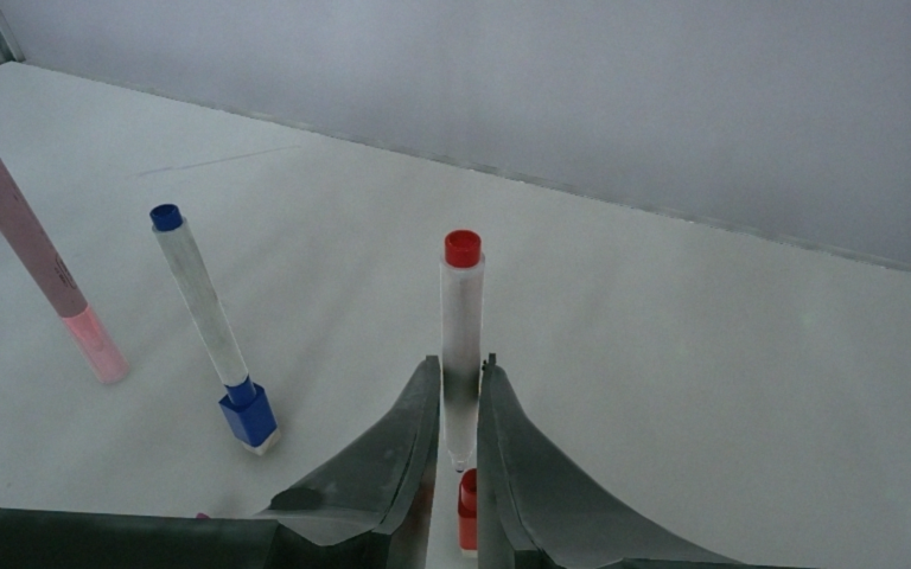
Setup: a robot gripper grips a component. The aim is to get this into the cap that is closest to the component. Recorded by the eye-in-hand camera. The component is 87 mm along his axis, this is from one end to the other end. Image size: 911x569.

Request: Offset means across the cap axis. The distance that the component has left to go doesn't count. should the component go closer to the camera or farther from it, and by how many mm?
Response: closer to the camera, 2 mm
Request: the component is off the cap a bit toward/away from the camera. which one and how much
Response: away, 2 mm
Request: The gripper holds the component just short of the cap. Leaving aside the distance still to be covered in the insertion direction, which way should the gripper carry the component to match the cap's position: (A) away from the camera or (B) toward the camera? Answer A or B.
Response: B
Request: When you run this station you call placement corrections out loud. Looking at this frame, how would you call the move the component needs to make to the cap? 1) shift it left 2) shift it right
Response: 2
